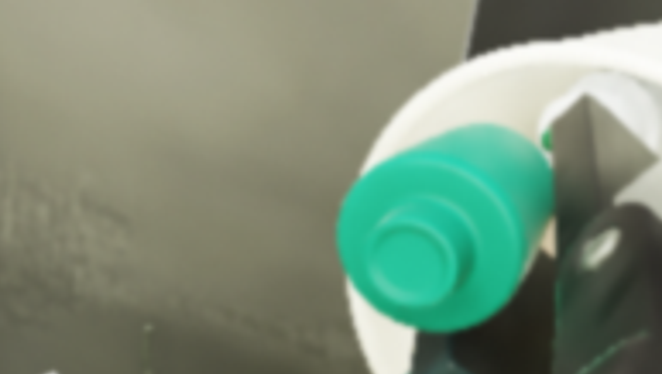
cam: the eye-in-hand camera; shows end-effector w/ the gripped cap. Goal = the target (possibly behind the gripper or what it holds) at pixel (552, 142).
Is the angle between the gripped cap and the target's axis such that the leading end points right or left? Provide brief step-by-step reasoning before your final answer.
Leading end at [490, 187]
20 mm back along its center line: [433, 233]
If it were straight, that would be at [410, 243]
The difference has a component of 23.2 px right
At about 9.03 px/mm, that's 23.2 / 9.03 = 2.6 mm
Its rear end leans asin(2.6 / 20) = 7° that way, so its leading end points left
So: Left

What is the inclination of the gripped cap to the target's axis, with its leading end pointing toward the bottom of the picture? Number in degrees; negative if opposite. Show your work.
Leading end at [490, 187]
20 mm back along its center line: [433, 233]
If it were straight, that would be at [410, 243]
The difference has a component of 11.2 px toward the top of the picture
At about 9.33 px/mm, that's 11.2 / 9.33 = 1.2 mm
Its rear end leans asin(1.2 / 20) = 3° that way, so its leading end points toward the bottom of the picture
So: +3

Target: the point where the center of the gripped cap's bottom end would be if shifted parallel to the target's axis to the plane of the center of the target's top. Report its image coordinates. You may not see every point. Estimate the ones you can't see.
[549, 145]

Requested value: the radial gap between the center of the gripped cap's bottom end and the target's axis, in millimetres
0.6 mm
